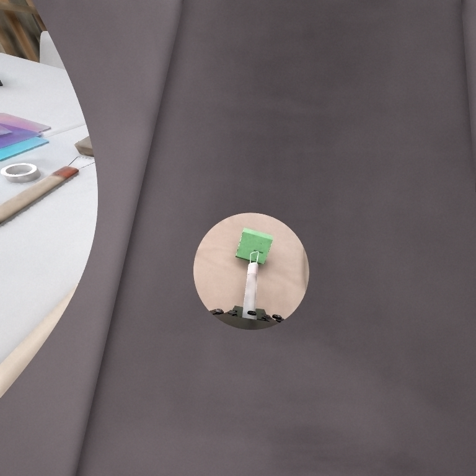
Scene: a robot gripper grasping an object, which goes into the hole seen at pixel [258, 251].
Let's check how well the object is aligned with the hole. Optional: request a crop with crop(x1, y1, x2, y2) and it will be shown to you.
crop(210, 210, 310, 310)
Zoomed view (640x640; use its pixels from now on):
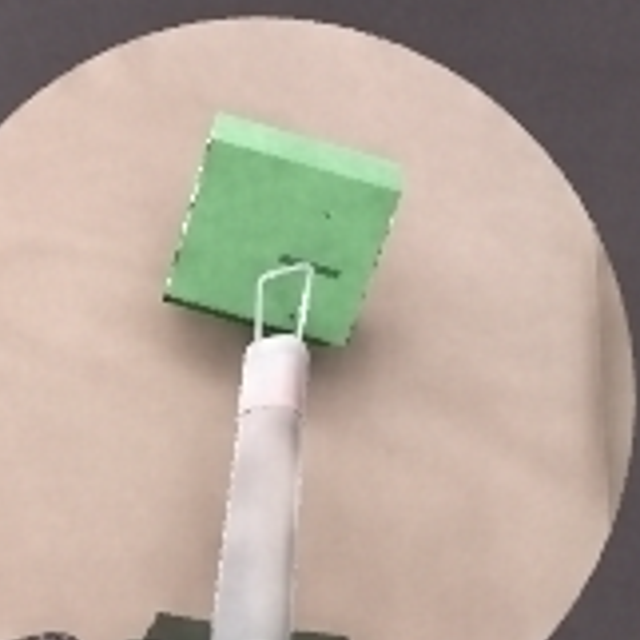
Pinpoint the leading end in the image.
(285, 268)
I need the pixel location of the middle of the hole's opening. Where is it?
(309, 266)
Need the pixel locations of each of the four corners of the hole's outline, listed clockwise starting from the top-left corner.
(280, 253), (341, 271), (338, 279), (277, 262)
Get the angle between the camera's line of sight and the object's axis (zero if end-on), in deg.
36 degrees
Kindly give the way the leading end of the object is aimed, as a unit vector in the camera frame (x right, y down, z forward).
[0.13, -0.53, 0.84]
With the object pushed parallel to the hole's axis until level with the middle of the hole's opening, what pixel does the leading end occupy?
(286, 266)
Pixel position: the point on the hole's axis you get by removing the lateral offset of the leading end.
(309, 269)
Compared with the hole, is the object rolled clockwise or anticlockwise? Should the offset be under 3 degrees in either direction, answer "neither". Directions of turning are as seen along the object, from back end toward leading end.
Anticlockwise
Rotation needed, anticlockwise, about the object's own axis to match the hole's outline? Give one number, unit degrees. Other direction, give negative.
-36
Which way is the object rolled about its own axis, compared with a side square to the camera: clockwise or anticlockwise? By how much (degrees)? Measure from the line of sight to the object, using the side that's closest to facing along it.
Anticlockwise, 24 degrees
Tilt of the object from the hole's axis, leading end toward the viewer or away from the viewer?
Toward
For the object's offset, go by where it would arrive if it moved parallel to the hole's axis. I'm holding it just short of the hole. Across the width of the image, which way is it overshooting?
To the left.
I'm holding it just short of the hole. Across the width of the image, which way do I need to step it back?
To the right.
